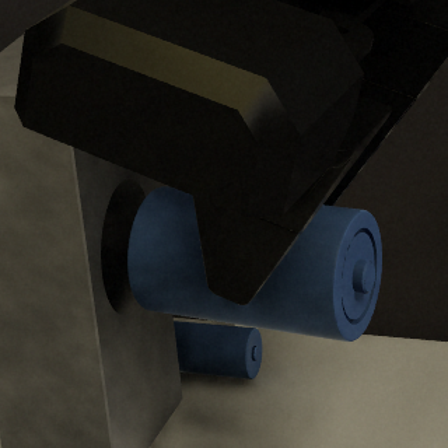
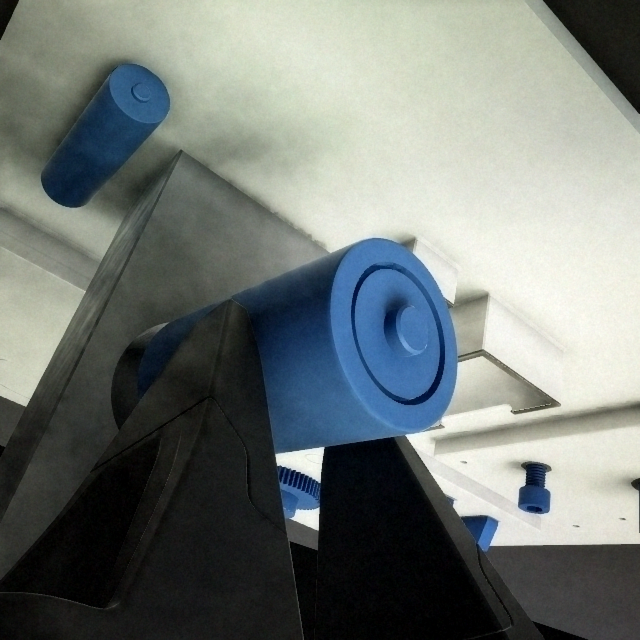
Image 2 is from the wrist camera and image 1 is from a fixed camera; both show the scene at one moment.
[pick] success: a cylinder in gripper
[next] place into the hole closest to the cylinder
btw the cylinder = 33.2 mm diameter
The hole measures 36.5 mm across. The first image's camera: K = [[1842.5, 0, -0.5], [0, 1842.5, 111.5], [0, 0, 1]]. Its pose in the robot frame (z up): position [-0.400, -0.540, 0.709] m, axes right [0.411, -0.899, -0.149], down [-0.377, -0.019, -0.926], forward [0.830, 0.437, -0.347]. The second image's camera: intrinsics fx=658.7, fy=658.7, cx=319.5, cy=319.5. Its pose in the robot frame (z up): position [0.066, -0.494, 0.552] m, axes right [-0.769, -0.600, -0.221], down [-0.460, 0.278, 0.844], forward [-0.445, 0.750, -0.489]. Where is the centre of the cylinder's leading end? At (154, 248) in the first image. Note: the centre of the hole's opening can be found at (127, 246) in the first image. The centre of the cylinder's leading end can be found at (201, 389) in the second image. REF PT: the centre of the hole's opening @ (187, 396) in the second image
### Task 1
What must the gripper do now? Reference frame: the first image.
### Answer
Tilt the cylinder's back end 4° up in the image and 6° farther from the camera, pivoting on its leading end. Then guide it straight in.
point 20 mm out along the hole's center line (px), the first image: (197, 250)
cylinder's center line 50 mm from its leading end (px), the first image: (329, 272)
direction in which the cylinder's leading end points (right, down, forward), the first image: [-0.84, -0.08, 0.53]
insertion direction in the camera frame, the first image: [-0.90, -0.02, 0.44]
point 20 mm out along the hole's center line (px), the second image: (230, 378)
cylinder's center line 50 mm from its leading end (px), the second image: (365, 341)
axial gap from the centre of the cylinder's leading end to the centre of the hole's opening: 8 mm
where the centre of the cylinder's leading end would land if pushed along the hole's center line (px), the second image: (186, 395)
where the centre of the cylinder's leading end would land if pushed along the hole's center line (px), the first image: (127, 246)
